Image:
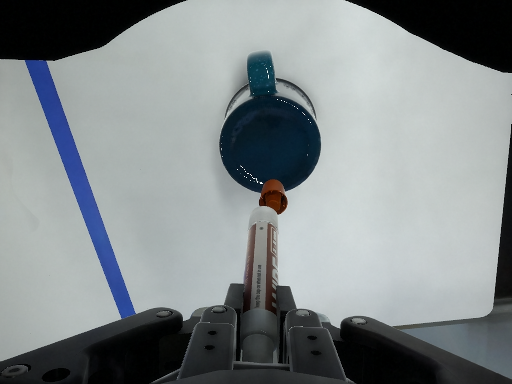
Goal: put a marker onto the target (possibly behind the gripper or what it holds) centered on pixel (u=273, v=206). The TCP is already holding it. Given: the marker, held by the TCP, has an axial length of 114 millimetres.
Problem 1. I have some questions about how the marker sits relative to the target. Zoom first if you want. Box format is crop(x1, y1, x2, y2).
crop(230, 180, 330, 280)
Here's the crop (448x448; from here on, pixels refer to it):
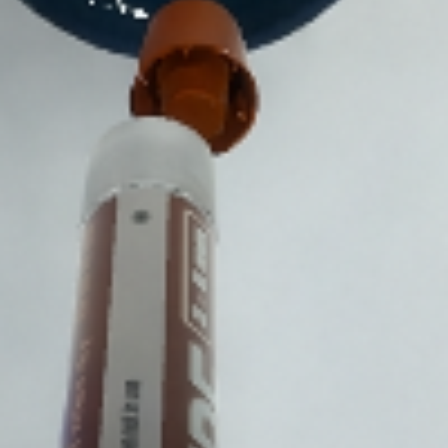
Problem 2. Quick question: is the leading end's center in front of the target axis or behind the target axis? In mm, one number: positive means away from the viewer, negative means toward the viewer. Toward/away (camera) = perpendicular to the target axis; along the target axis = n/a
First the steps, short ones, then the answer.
Leading end at [151, 171], target at [194, 119]
Gap along the axis ≈ 10.3 mm
Pushed straight on, it lands at [152, 137]
Its miss has a component of 18.8 px away from the viewer
Scale that way ≈ 6.35 px/mm
Offset = 18.8 / 6.35 = 3.0 mm
Final answer: +3.0
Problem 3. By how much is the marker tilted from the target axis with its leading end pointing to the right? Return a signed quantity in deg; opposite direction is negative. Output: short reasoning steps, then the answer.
Leading end at [151, 171]
50 mm back along its center line: [140, 419]
If it were straight, that would be at [142, 380]
The difference has a component of 1.7 px to the left
At about 9.04 px/mm, that's 1.7 / 9.04 = 0.2 mm
Its tail end leans asin(0.2 / 50) = 0° that way
Final answer: 0
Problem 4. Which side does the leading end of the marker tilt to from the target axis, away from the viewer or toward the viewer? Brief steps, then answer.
Leading end at [151, 171]
50 mm back along its center line: [140, 419]
If it were straight, that would be at [142, 380]
The difference has a component of 40.8 px away from the viewer
At about 7.56 px/mm, that's 40.8 / 7.56 = 5.4 mm
Its tail end leans asin(5.4 / 50) = 6° that way, so its leading end points toward the viewer
Final answer: Toward
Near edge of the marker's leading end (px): [151, 115]
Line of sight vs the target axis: 26°
